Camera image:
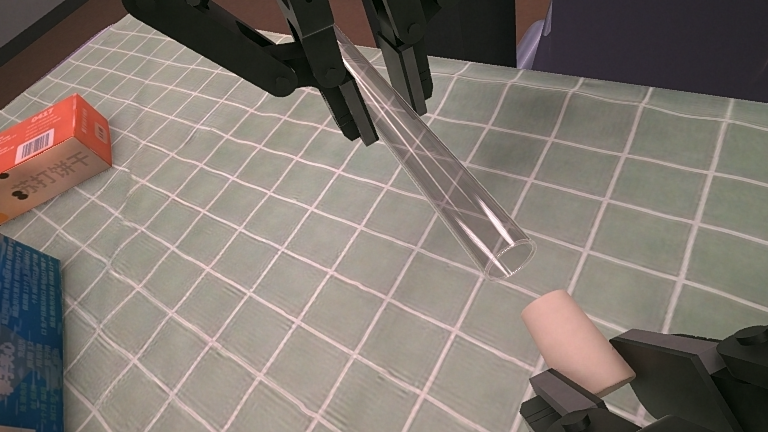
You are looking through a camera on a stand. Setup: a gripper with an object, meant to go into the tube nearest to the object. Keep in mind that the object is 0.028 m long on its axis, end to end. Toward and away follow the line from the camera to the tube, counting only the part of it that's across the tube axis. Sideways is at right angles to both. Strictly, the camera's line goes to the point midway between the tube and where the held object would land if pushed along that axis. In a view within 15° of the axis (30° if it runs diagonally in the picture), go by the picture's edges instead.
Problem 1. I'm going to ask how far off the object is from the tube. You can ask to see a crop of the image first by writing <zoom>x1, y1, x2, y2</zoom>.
<zoom>440, 180, 660, 400</zoom>
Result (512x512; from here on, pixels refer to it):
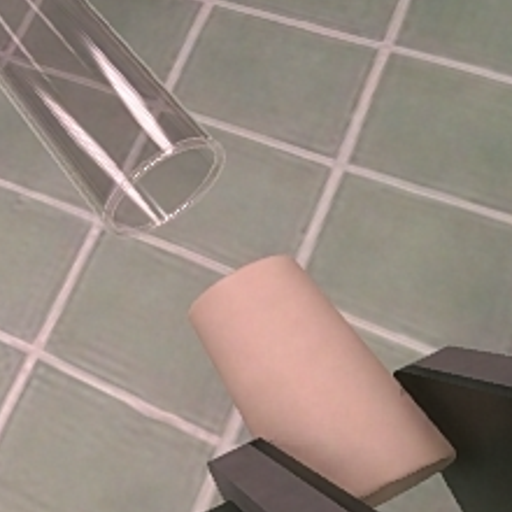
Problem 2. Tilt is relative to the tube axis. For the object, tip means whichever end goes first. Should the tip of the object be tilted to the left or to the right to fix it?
The tip should be tilted to the left.
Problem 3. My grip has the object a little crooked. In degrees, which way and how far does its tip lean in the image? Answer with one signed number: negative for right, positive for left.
-5.4°
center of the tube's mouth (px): (166, 192)
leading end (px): (239, 287)
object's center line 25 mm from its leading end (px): (365, 473)
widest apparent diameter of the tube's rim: 125 px
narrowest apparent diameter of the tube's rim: 51 px
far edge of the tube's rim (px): (182, 211)
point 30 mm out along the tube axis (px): (317, 374)
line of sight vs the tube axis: 66.2 degrees
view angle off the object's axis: 74.1 degrees
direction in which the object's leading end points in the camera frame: [-0.36, -0.73, 0.58]
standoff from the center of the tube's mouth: 16.3 mm
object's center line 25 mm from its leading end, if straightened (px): (383, 461)
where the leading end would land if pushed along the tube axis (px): (163, 194)
